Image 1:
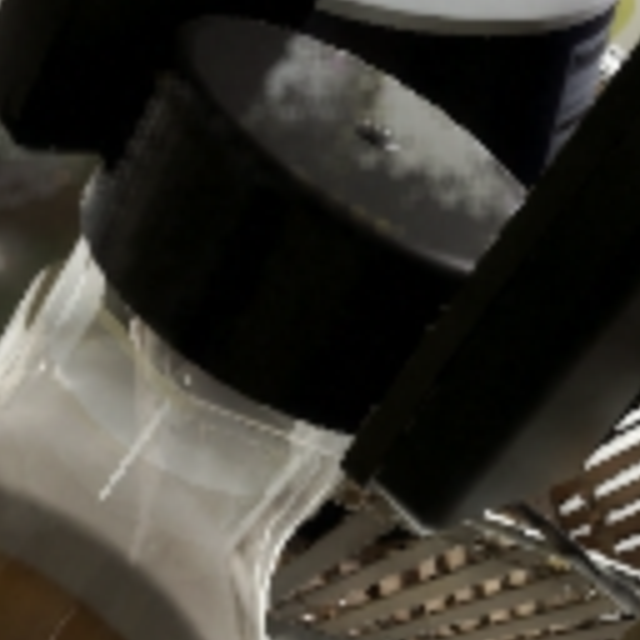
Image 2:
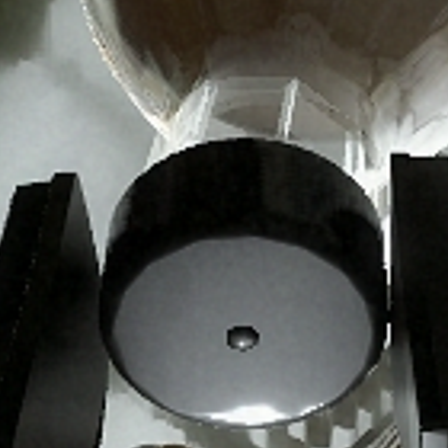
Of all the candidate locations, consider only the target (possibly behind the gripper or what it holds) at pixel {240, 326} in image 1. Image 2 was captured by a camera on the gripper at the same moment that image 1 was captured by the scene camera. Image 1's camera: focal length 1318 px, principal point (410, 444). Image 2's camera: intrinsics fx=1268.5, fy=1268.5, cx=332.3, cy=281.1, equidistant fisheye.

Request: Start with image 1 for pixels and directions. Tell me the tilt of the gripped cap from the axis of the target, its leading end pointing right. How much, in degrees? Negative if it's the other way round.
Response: 4
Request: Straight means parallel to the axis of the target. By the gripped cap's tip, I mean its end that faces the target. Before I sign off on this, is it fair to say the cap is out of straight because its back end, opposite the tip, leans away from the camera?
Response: Yes
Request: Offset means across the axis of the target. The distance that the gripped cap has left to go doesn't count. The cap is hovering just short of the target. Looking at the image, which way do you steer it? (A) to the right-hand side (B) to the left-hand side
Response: B
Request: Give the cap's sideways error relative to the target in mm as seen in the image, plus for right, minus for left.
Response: +1 mm
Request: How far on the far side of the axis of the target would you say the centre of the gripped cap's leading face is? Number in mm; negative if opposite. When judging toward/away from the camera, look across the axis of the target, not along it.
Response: 2
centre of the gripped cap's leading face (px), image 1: (284, 295)
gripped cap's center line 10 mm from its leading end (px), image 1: (353, 180)
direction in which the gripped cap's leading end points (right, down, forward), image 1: [-0.51, 0.71, 0.49]
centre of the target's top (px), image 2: (250, 218)
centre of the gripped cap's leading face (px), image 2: (245, 251)
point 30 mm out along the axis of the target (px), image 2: (210, 425)
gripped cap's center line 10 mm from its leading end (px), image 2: (241, 315)
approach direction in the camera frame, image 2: [0.08, -0.66, 0.75]
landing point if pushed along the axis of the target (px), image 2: (249, 233)
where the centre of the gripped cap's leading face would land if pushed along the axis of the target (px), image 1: (261, 326)
